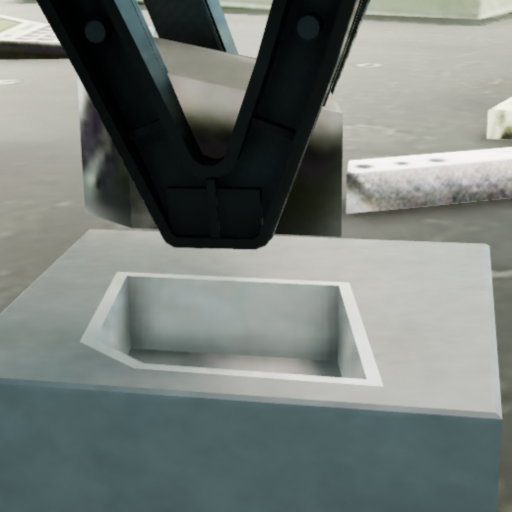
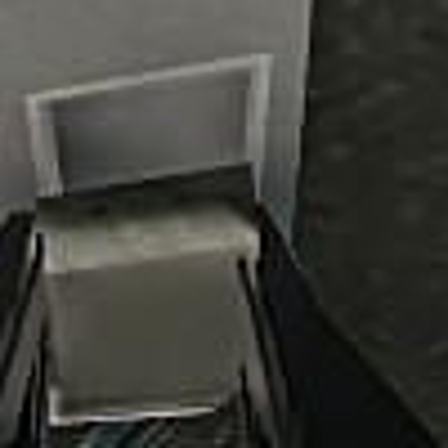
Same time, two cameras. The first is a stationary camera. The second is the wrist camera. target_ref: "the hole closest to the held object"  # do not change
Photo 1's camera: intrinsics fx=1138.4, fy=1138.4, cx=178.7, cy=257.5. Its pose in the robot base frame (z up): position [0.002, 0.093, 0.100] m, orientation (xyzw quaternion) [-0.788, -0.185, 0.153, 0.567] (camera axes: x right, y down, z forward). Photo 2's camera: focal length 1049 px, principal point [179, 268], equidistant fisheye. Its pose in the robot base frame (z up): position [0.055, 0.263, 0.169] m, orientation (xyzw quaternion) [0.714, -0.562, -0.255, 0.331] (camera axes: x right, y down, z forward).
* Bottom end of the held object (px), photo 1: [215, 198]
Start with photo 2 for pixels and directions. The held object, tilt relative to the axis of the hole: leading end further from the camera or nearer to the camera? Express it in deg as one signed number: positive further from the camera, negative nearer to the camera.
0
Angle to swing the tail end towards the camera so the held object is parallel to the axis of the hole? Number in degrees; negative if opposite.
0
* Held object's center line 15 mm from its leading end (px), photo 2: [145, 326]
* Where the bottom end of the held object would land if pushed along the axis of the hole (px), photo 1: [218, 319]
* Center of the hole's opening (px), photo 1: [231, 321]
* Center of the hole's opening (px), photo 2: [149, 162]
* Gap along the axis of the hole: 18.8 mm
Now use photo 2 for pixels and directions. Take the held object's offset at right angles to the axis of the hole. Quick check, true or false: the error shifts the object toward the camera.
False
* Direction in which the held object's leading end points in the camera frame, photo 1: [0.03, 0.95, 0.31]
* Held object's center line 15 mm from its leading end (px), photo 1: [213, 96]
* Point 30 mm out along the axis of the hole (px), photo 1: [228, 123]
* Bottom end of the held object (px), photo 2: [146, 252]
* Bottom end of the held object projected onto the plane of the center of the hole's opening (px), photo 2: [147, 171]
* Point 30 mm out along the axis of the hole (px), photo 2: [147, 298]
